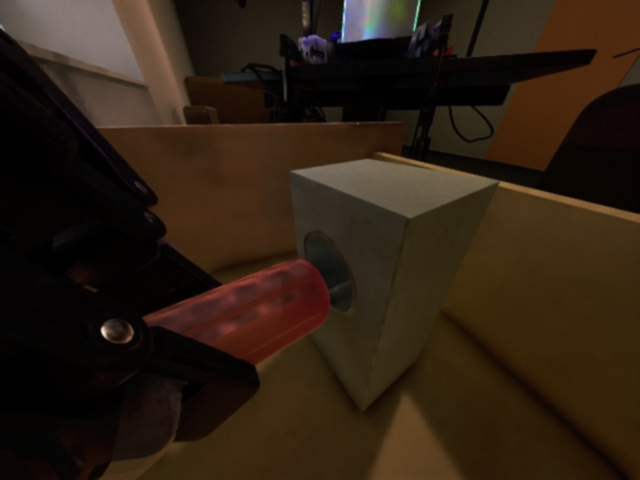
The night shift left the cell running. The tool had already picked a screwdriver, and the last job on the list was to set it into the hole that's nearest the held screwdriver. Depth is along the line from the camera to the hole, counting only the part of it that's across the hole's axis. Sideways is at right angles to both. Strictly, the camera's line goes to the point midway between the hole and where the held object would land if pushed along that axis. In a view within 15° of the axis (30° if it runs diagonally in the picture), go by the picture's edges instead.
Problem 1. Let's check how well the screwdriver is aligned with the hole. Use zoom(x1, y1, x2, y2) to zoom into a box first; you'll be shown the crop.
zoom(160, 210, 400, 450)
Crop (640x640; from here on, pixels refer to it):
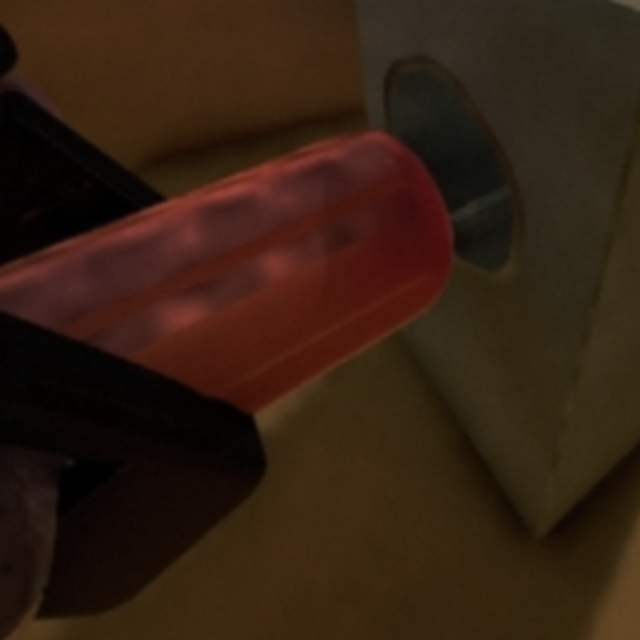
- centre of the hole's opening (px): (442, 169)
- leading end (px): (425, 197)
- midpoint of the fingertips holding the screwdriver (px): (177, 377)
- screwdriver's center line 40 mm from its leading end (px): (156, 329)
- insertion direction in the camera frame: [0.84, -0.31, 0.45]
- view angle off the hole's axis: 65°
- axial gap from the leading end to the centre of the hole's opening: 3 mm
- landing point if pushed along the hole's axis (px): (443, 188)
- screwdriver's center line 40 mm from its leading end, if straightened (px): (155, 330)
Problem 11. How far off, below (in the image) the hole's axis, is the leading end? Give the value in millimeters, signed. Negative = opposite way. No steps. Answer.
3
